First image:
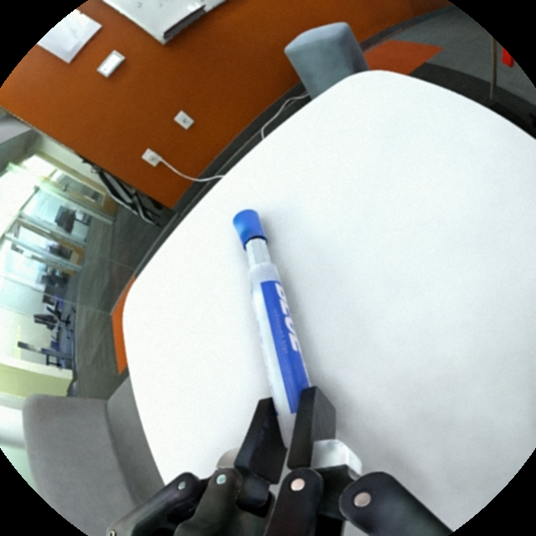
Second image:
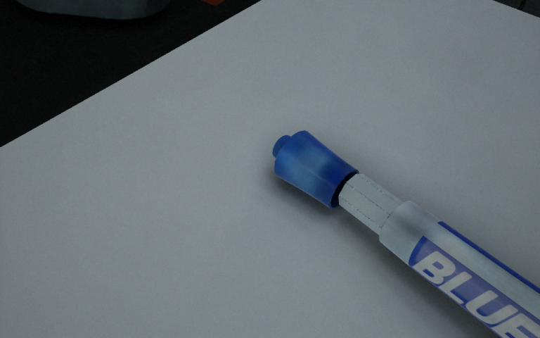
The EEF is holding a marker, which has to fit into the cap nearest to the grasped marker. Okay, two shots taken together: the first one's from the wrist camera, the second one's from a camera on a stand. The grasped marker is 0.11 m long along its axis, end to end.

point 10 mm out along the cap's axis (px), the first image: (260, 256)

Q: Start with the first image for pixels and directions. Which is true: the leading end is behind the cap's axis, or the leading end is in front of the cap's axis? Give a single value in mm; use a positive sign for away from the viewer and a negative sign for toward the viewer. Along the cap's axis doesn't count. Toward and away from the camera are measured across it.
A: -1.5

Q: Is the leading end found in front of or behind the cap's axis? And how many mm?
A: in front, 1.5 mm

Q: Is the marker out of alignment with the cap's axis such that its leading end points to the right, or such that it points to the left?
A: right
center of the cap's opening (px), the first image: (255, 244)
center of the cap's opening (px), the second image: (344, 189)
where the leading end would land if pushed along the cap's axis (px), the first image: (254, 242)
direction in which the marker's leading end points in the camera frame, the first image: [-0.21, -0.81, 0.54]
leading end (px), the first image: (255, 245)
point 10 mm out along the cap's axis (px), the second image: (368, 206)
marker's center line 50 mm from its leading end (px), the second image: (481, 284)
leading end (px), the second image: (351, 189)
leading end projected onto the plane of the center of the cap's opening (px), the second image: (346, 185)

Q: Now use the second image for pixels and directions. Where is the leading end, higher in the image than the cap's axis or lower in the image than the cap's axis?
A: higher

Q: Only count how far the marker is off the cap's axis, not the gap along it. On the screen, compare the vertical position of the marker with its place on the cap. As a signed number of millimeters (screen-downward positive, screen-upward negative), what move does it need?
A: +1.4 mm
